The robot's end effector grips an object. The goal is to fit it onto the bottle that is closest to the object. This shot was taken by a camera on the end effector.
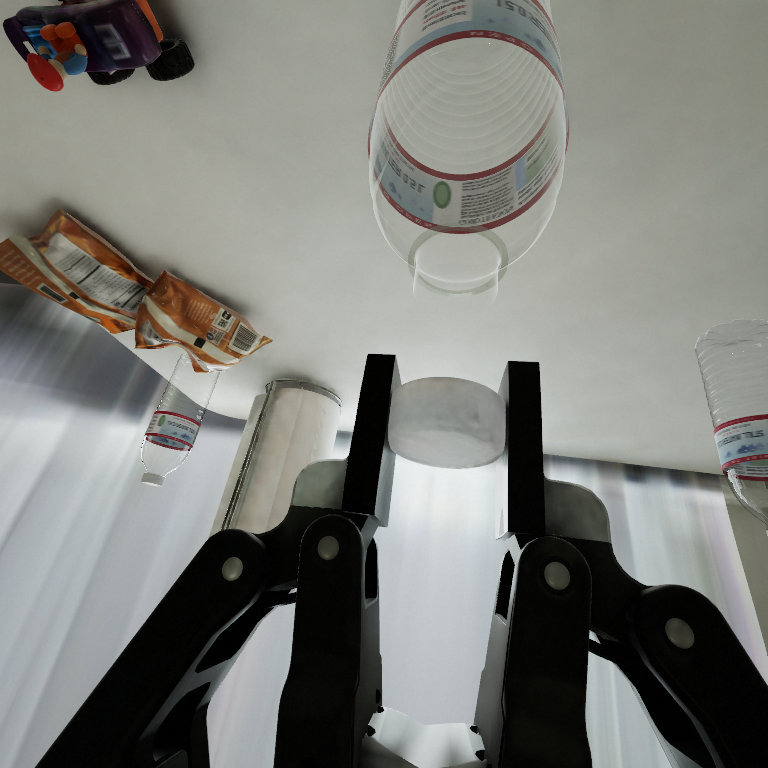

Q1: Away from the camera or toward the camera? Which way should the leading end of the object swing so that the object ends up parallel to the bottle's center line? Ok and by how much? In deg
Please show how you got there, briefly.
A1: If it were straight, the object would be seen about 66° from end-on
It's seen about 62° from end-on
Its back end leans 66 - 62 = 4° toward the camera, so its leading end points away from the camera
Answer: 4° toward

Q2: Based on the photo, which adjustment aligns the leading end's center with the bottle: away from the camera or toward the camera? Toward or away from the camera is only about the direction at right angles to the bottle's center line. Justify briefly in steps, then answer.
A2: Leading end at (446, 406), bottle at (454, 292)
Gap along the axis ≈ 31.0 mm
Pushed straight on, it lands at (455, 306)
Its miss has a component of 13.4 px away from the camera
Scale that way ≈ 2.37 px/mm
Offset = 13.4 / 2.37 = 5.7 mm
Answer: toward
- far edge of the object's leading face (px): (444, 430)
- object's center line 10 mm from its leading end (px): (443, 444)
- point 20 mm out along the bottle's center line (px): (448, 356)
